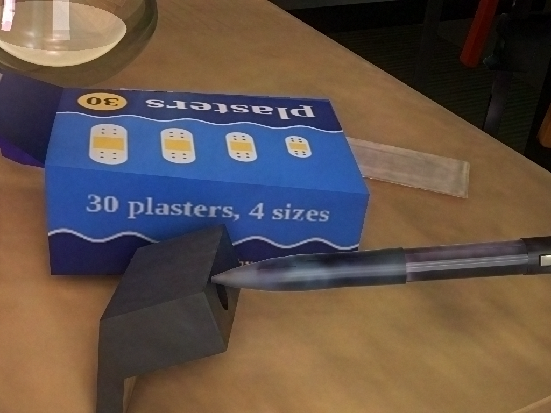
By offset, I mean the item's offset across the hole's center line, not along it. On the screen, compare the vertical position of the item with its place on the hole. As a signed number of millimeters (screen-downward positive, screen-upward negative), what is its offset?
-4 mm
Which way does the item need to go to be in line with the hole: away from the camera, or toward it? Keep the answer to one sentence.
It needs to go away from the camera.
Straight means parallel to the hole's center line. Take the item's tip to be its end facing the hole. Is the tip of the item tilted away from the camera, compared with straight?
No
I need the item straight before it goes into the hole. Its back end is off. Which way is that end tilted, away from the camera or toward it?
Away from the camera.
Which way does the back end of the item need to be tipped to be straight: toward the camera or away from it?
The back end needs to be tipped toward the camera.
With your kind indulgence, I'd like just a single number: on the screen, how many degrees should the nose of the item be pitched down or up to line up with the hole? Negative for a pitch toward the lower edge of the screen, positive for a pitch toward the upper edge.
-11°
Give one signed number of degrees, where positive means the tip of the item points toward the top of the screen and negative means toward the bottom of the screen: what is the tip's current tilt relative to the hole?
11
